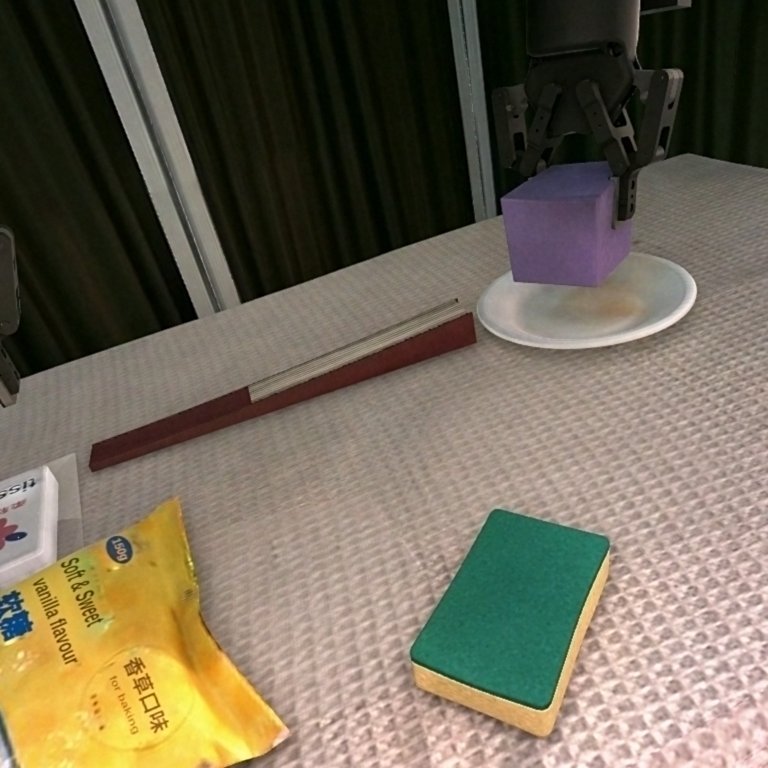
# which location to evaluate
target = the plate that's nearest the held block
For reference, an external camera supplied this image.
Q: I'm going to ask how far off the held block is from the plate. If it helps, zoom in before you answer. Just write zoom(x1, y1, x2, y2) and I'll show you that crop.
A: zoom(350, 80, 730, 460)
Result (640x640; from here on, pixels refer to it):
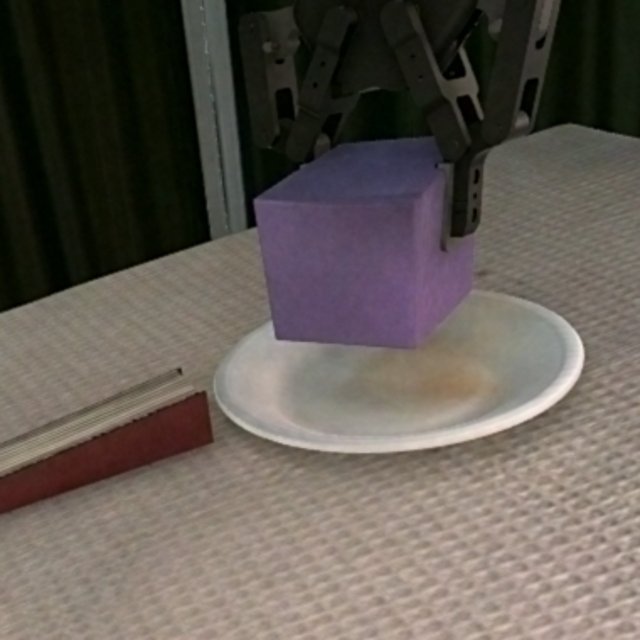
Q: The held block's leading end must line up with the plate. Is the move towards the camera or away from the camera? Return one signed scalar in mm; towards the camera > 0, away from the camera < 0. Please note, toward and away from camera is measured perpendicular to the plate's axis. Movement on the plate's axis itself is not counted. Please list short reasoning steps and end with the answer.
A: Leading end at (375, 315), plate at (384, 359)
Gap along the axis ≈ 28.7 mm
Pushed straight in, it lands at (377, 369)
Its miss has a component of 8.9 px towards the camera
Scale that way ≈ 0.93 px/mm
Offset = 8.9 / 0.93 = 9.6 mm
Answer: -9.6
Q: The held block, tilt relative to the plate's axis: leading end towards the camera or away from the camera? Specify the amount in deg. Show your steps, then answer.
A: If it were straight, the held block would be seen about 65° from end-on
It's seen about 63° from end-on
Its tail end leans 65 - 63 = 2° towards the camera, so its leading end points away from the camera
Answer: Away, 2 deg
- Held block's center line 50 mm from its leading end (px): (365, 215)
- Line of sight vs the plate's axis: 63 deg
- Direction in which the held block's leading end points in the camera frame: [0.24, 0.79, 0.56]
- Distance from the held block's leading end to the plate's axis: 10.2 mm
